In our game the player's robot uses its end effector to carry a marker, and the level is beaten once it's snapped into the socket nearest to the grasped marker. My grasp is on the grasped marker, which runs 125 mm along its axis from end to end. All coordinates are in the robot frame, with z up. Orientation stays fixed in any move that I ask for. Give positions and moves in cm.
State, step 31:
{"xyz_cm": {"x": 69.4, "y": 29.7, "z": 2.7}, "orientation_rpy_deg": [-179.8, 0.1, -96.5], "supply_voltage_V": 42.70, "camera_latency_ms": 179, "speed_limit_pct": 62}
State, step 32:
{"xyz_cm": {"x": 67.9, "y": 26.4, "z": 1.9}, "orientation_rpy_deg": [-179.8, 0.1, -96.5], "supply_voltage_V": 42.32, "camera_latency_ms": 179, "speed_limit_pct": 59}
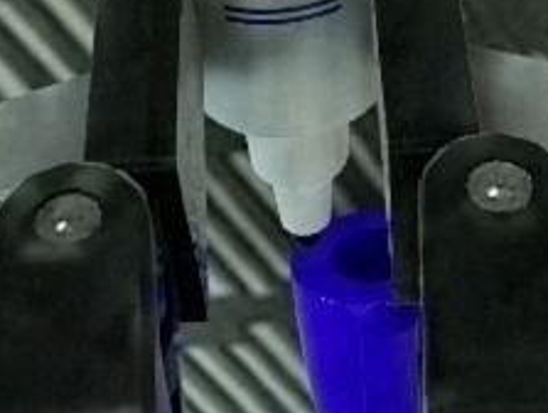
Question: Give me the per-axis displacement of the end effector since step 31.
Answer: {"x": -1.5, "y": -3.3, "z": -0.8}
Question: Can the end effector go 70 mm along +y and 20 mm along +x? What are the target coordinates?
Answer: {"x": 69.9, "y": 33.4, "z": 1.9}
